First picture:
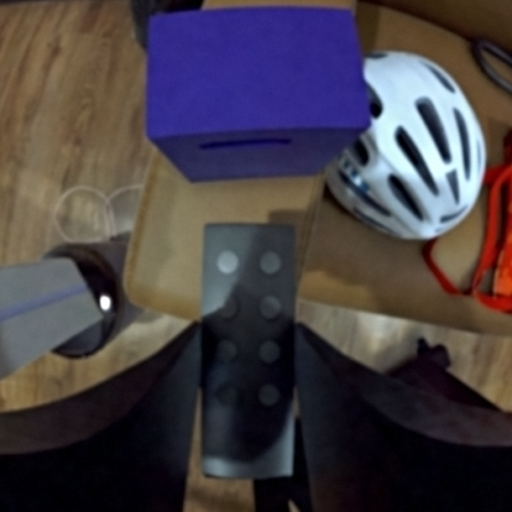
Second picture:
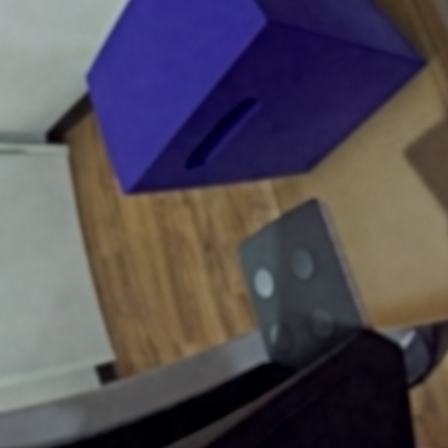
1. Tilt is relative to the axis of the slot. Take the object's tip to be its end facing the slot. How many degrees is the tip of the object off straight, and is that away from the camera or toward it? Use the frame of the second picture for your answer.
6°, away from the camera
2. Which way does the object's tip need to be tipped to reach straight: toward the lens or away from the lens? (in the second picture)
Toward the lens, by 6°.
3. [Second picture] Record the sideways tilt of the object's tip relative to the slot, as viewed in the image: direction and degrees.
Right, 11°
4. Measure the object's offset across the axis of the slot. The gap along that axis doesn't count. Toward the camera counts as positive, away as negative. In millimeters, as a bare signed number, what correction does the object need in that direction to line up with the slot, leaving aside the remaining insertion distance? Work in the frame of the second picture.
3.2
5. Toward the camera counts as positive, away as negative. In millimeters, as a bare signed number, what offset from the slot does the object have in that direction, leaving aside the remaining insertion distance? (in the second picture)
-3.2
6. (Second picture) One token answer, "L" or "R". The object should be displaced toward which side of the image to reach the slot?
L
